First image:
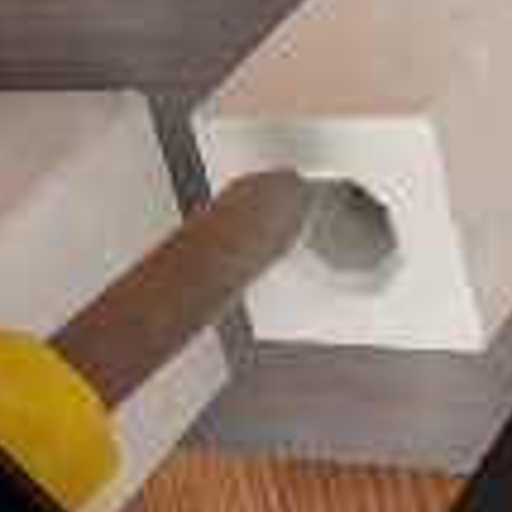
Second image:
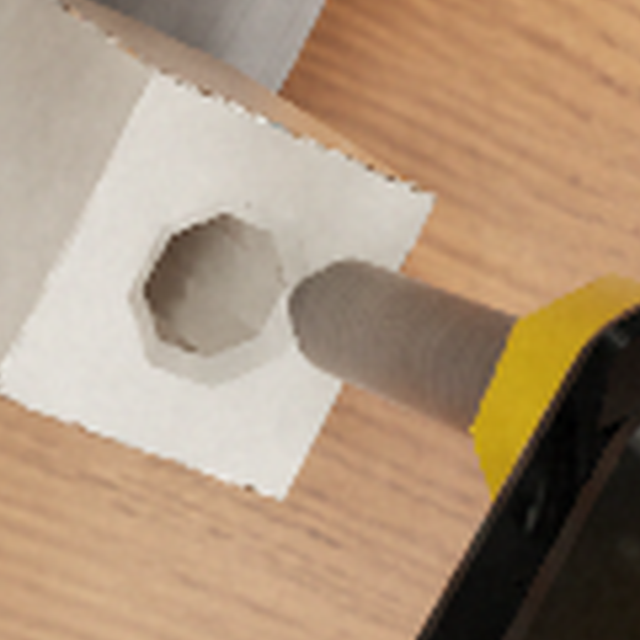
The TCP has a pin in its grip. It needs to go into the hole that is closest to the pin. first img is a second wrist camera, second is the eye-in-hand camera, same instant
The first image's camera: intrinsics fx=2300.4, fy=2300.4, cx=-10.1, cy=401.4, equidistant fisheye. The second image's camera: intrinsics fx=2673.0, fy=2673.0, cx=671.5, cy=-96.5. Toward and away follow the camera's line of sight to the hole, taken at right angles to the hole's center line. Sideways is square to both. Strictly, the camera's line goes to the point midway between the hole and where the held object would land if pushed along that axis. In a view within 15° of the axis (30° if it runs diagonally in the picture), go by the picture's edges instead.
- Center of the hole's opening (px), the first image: (336, 233)
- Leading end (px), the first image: (293, 187)
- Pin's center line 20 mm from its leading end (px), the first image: (159, 305)
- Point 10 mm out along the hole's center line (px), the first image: (287, 293)
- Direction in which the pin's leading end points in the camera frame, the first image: [0.63, -0.55, 0.55]
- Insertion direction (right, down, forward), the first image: [0.53, -0.56, 0.63]
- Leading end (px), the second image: (313, 303)
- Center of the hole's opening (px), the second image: (223, 292)
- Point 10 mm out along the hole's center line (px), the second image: (278, 339)
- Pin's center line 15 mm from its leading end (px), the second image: (418, 346)
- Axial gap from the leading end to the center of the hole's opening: 1.7 mm
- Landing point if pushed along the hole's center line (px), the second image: (303, 295)
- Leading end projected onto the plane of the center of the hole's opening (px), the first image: (302, 177)
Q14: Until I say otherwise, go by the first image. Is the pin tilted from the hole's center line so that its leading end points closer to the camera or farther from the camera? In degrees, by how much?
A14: 6° closer
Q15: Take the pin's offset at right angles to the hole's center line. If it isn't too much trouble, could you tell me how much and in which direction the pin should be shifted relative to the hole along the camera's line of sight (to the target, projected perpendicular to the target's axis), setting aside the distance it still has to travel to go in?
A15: 2.4 mm away from the camera
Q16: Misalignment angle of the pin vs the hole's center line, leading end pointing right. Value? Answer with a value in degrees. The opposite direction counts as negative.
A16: 6
